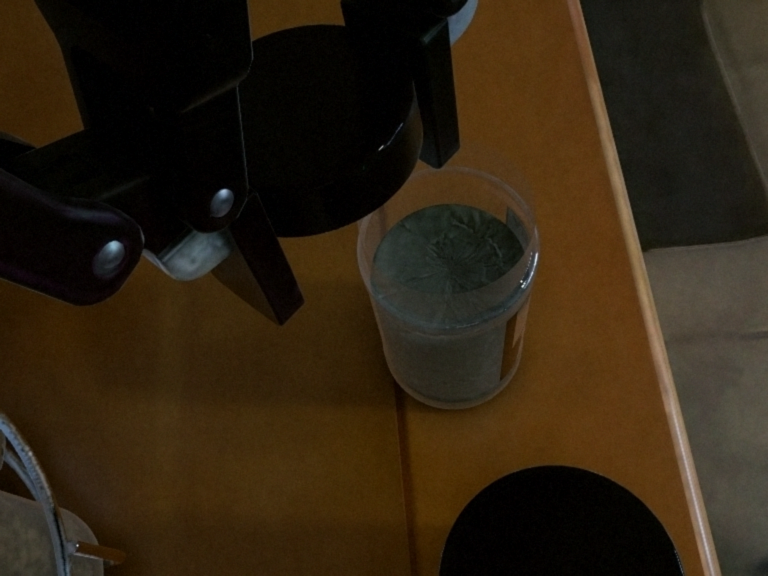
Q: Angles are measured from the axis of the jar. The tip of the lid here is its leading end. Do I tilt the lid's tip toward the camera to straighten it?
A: No.

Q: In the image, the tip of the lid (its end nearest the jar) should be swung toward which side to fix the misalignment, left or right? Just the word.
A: left

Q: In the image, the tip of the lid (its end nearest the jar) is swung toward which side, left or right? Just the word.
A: right

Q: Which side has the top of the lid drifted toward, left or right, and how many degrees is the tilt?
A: Left, 3°

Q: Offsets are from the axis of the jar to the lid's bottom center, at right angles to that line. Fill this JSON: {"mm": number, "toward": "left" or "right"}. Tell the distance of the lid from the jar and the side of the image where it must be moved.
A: {"mm": 25.1, "toward": "right"}

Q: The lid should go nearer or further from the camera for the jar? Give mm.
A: Nearer, 5.5 mm.

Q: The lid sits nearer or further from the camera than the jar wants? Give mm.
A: Further, 5.5 mm.
